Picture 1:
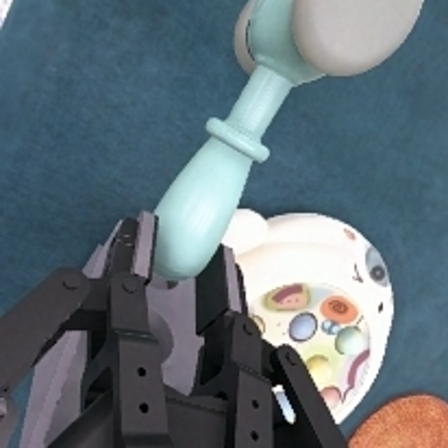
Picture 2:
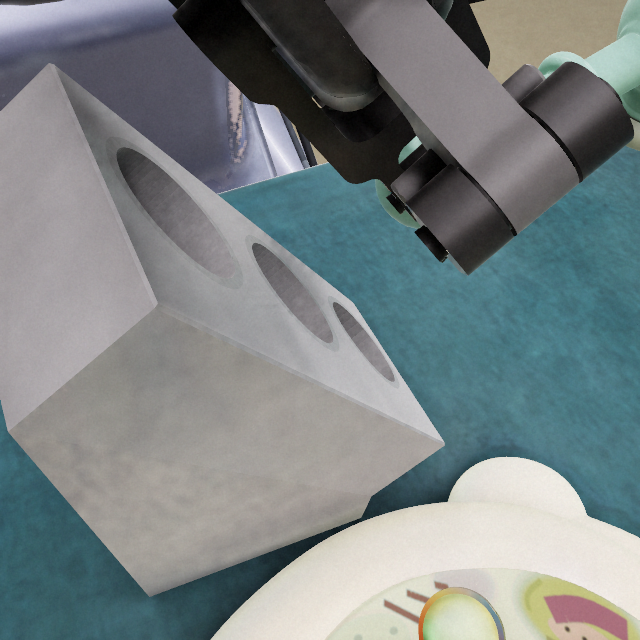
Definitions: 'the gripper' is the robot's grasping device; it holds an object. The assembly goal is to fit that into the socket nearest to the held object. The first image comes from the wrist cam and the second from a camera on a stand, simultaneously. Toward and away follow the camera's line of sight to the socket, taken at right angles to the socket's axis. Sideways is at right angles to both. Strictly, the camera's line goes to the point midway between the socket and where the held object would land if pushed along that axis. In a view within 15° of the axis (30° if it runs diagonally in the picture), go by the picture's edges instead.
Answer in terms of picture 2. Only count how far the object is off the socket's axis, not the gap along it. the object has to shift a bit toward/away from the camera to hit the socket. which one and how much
toward, 12.8 mm
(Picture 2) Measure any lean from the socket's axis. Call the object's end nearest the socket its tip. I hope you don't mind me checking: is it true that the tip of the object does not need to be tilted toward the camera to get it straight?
Yes
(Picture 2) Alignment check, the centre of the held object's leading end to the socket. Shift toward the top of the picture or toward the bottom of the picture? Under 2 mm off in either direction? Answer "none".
down
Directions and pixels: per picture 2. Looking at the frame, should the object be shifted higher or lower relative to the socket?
Lower
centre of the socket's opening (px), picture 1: (143, 333)
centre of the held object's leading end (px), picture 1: (159, 275)
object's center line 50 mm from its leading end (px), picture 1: (217, 177)
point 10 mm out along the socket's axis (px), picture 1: (152, 323)
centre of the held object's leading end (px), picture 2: (382, 202)
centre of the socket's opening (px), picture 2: (293, 292)
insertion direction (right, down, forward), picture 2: [-0.77, 0.60, 0.20]
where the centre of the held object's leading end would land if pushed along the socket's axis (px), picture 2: (291, 276)
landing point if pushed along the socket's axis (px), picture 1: (128, 312)
